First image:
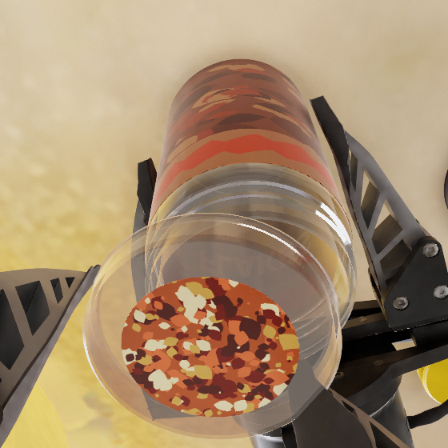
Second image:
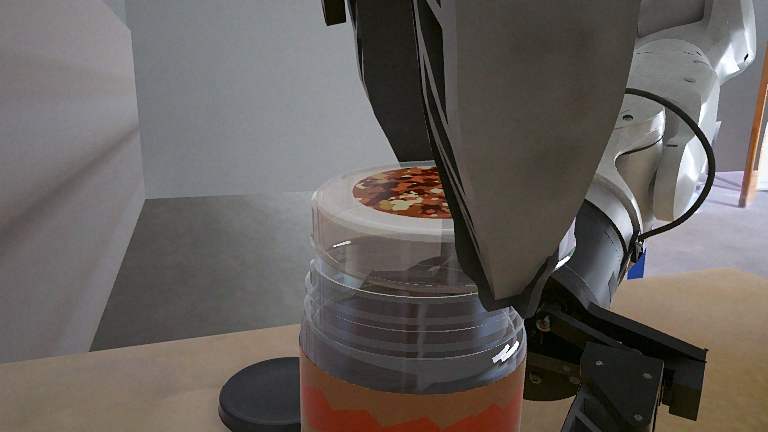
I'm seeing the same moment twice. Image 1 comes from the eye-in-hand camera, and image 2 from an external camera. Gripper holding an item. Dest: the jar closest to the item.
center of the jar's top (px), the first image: [250, 302]
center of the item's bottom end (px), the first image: [212, 323]
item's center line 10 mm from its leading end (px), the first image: [209, 347]
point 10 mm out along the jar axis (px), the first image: [252, 326]
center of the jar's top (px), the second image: [414, 259]
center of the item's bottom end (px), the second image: [439, 233]
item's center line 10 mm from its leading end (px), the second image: [440, 196]
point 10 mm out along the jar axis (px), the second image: [415, 225]
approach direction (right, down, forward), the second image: [-0.02, 0.97, 0.23]
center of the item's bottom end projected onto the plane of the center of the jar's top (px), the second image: [437, 271]
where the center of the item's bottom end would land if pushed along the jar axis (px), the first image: [212, 299]
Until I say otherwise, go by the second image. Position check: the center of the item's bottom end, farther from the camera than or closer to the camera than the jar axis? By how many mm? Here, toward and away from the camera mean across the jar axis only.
9 mm closer
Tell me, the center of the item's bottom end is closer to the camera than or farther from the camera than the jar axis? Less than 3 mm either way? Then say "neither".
closer
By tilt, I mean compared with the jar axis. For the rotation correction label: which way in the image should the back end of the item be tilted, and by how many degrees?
Right, 2°
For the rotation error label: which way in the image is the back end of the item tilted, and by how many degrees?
Left, 2°
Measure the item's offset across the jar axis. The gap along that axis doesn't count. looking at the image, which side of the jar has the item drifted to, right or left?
right
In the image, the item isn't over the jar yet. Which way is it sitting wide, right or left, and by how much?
Right, 6 mm
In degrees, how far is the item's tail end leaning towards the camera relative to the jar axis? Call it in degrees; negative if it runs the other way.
6
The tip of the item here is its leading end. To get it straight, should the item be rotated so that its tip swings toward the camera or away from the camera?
Toward the camera
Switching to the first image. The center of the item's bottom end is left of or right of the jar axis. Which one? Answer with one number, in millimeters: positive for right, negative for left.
-11
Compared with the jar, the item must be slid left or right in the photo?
Right
